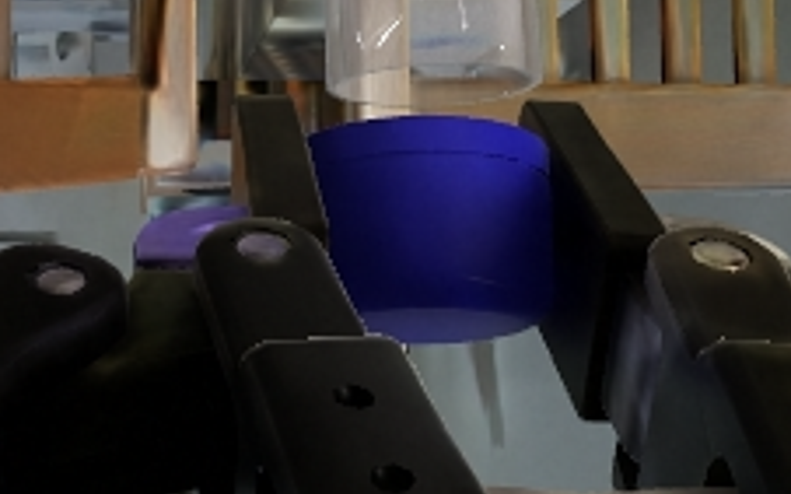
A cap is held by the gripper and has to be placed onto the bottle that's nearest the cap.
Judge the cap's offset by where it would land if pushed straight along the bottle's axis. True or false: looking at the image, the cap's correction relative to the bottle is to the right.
True
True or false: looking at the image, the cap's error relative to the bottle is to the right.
False
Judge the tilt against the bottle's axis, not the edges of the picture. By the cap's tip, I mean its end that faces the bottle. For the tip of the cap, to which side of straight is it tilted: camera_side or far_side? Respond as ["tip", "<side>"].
["tip", "far_side"]
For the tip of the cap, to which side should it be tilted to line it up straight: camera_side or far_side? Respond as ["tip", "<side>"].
["tip", "camera_side"]
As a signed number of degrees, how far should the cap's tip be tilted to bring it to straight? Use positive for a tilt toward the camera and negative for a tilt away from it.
+8°
